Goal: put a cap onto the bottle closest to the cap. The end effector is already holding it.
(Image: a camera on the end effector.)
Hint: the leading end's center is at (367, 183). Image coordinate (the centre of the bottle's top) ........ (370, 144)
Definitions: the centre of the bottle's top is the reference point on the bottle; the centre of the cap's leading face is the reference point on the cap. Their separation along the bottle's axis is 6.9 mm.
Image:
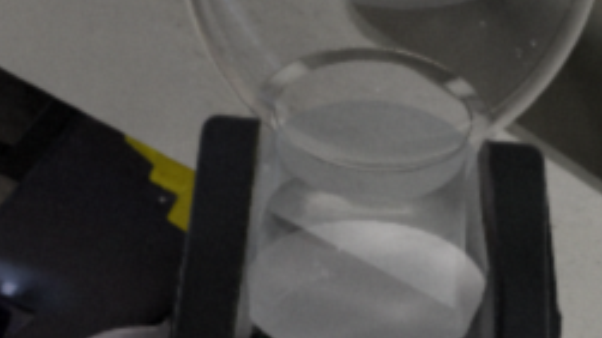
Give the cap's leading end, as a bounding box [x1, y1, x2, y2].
[252, 99, 483, 254]
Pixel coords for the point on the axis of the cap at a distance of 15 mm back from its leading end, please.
(364, 279)
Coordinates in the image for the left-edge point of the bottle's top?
(245, 133)
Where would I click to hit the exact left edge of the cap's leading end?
(251, 176)
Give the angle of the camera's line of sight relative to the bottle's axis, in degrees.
51 degrees
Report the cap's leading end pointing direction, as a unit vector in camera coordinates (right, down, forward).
[0.01, -0.69, 0.72]
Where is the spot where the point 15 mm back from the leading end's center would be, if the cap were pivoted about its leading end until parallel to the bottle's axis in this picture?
(357, 284)
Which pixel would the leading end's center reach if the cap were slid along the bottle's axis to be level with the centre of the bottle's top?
(371, 141)
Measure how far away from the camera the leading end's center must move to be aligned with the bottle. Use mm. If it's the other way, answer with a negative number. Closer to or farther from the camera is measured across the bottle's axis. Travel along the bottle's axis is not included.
0.8
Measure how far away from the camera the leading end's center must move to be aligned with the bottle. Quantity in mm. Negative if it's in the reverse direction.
0.8
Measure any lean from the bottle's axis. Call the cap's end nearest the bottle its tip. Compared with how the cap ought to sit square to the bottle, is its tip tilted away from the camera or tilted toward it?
Away from the camera
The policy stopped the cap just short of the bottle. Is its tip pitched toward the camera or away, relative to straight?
Its tip is pitched away from the camera.
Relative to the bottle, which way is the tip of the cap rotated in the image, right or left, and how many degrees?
Left, 3 degrees
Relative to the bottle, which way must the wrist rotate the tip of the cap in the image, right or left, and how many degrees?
Right, 3 degrees
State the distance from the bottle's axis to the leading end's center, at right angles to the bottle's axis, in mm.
0.8 mm
